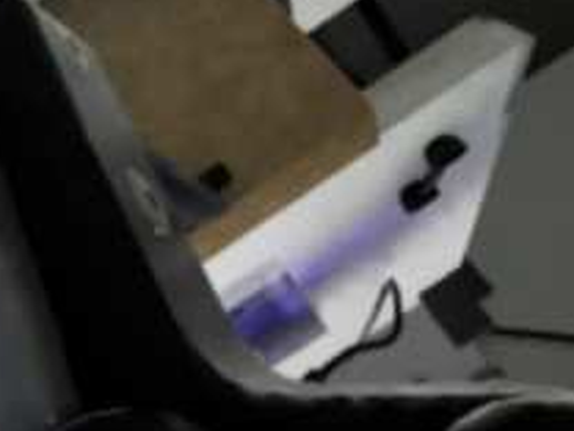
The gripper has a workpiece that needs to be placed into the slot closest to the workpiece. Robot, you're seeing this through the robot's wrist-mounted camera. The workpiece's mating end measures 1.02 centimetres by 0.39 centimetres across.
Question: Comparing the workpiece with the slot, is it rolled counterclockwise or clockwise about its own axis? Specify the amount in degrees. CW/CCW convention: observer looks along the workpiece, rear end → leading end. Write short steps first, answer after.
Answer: Across its leading end, its midline runs from (206, 205) to (212, 221)
Matched to the slot, that would run from (204, 206) to (214, 220)
So it's rolled about 15° clockwise
Final answer: Clockwise, 15°
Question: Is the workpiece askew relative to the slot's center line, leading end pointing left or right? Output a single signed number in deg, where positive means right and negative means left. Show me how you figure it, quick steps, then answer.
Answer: Leading end at (209, 213)
20 mm back along its center line: (178, 199)
If it were straight, that would be at (185, 190)
The difference has a component of 7.7 px left
At about 5.17 px/mm, that's 7.7 / 5.17 = 1.5 mm
Its rear end leans asin(1.5 / 20) = 4° that way, so its leading end points right
Final answer: 4
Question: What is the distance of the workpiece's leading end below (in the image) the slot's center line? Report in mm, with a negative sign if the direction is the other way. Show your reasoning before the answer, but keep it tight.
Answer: Leading end at (209, 213), slot at (206, 185)
Gap along the axis ≈ 0.4 mm
Pushed straight in, it lands at (209, 213)
Its miss has a component of 28.3 px down in the image
Scale that way ≈ 4.66 px/mm
Offset = 28.3 / 4.66 = 6.1 mm
Final answer: 6.1
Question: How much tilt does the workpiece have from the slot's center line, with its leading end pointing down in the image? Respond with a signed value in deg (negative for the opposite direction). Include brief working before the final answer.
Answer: Leading end at (209, 213)
20 mm back along its center line: (178, 199)
If it were straight, that would be at (185, 190)
The difference has a component of 7.7 px down in the image
At about 5.22 px/mm, that's 7.7 / 5.22 = 1.5 mm
Its rear end leans asin(1.5 / 20) = 4° that way, so its leading end points up in the image
Final answer: -4
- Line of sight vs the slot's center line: 19°
